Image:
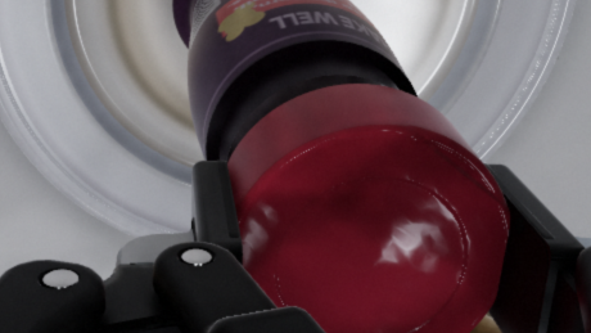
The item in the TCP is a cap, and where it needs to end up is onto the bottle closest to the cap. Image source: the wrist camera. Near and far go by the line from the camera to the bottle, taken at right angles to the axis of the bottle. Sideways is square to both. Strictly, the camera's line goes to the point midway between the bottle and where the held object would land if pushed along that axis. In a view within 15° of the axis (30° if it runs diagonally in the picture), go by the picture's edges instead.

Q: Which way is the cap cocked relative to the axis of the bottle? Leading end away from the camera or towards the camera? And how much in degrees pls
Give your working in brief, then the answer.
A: If it were straight, the cap would be seen about 35° from end-on
It's seen about 30° from end-on
Its rear end leans 35 - 30 = 5° towards the camera, so its leading end points away from the camera
Answer: Away, 5°
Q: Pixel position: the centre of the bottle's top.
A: (327, 169)
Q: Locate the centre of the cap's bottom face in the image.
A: (346, 205)
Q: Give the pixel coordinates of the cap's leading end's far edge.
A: (391, 303)
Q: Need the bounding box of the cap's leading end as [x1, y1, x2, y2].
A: [216, 82, 474, 314]
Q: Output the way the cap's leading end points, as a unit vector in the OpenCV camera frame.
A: [-0.05, -0.38, 0.92]
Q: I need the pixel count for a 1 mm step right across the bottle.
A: 4.9
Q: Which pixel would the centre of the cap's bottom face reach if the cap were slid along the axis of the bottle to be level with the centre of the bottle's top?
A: (329, 169)
